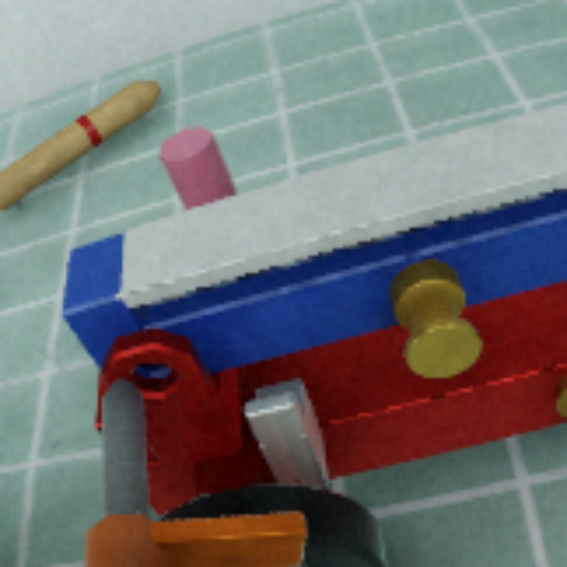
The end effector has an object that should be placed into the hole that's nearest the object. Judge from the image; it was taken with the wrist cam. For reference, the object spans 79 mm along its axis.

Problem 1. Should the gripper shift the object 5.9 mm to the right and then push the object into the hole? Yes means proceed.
No. Swing the object's back end 3° to the left and 8° away from the viewer, pivoting on its leading end. Then make that move, and push it straight in.

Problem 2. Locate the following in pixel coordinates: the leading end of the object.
(122, 387)

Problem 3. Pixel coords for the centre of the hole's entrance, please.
(152, 381)

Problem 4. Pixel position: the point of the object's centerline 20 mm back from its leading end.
(124, 461)

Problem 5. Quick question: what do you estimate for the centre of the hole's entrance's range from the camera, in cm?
15.9 cm

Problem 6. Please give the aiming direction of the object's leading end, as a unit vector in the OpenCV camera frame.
[-0.03, -0.66, 0.75]

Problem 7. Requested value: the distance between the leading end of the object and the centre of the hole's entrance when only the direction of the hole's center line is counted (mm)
1.5

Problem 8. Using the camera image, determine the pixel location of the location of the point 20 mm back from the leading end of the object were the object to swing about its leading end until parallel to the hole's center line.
(118, 470)

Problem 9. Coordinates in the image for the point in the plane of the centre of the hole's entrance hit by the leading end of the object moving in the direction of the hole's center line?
(123, 381)
